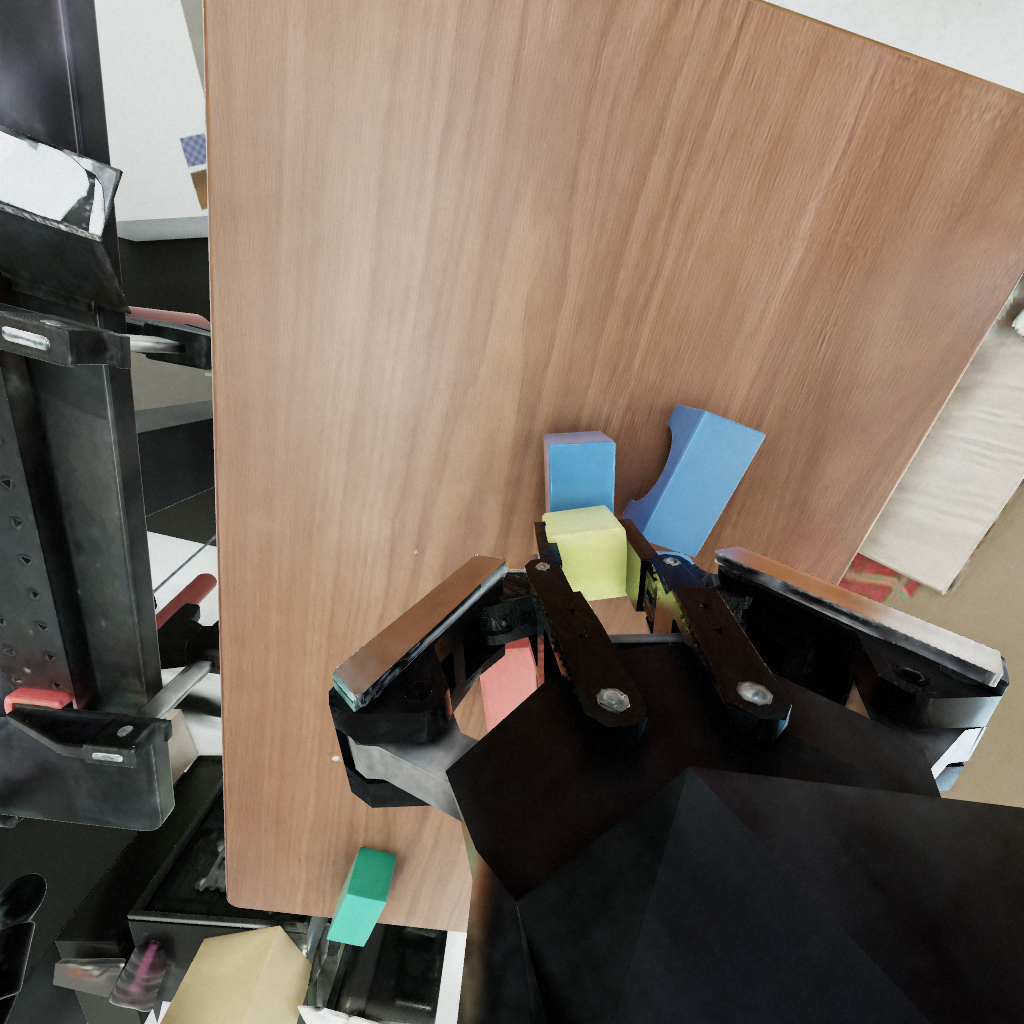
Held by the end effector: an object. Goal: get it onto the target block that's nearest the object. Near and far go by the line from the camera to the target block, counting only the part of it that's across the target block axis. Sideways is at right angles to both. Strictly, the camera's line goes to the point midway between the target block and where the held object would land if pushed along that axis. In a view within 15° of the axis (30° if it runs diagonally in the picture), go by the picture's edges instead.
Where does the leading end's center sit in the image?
[577, 538]
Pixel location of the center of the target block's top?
[582, 510]
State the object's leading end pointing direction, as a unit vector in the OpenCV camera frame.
[-0.01, -0.30, 0.95]
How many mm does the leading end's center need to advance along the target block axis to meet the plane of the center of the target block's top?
1 mm
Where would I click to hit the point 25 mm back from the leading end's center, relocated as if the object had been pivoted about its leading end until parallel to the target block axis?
[588, 565]
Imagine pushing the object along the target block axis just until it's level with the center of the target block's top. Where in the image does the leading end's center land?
[577, 537]
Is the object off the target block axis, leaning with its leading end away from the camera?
Yes
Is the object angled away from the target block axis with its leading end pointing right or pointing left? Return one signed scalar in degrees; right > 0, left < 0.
-1
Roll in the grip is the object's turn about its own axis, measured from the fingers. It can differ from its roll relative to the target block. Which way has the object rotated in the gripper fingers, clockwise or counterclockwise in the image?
Counterclockwise
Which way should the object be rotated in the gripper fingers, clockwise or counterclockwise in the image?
Clockwise
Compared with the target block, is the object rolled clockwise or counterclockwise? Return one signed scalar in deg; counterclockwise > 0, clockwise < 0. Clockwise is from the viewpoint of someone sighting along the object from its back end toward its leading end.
+5
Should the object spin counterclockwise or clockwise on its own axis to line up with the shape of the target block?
Clockwise
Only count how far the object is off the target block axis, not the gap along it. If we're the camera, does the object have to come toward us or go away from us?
toward us
